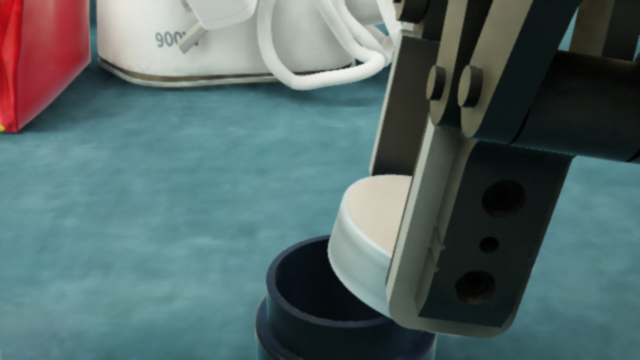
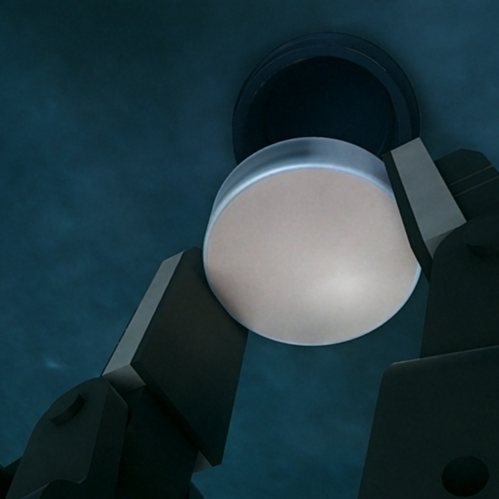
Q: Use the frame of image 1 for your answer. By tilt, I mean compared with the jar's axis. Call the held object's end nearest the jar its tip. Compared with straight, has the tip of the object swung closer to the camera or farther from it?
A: closer
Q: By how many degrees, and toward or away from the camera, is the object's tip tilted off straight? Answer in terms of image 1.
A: 2 degrees, toward the camera.
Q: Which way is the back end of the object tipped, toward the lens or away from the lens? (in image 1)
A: Away from the lens
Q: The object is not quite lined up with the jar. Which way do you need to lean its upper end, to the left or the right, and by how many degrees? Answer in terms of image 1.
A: To the left, 14°
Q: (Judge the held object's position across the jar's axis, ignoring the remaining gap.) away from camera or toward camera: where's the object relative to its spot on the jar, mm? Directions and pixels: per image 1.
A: toward camera, 7.2 mm
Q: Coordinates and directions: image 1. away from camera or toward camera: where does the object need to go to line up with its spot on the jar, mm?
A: away from camera, 7.2 mm
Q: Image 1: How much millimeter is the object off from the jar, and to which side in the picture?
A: 15.7 mm to the right
